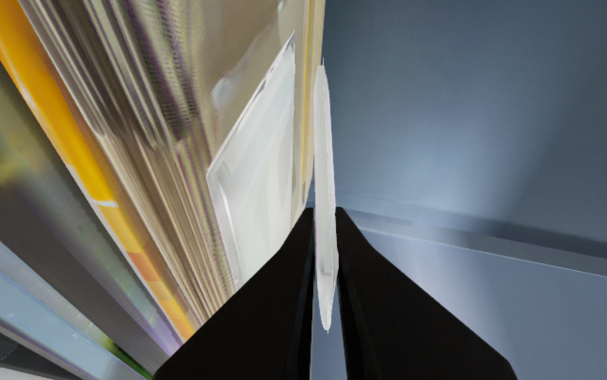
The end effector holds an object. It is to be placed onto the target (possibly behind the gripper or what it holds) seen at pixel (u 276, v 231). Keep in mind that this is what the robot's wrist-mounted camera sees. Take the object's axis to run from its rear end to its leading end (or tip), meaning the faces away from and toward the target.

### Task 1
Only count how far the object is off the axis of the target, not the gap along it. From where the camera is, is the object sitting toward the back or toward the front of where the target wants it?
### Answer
back
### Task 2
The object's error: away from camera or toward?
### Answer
Away from the camera.
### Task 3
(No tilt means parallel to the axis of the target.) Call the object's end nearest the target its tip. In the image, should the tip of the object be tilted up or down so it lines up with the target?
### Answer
up
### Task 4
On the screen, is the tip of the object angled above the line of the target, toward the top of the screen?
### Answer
No
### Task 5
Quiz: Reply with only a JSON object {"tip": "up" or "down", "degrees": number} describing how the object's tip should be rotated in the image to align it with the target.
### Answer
{"tip": "up", "degrees": 13}
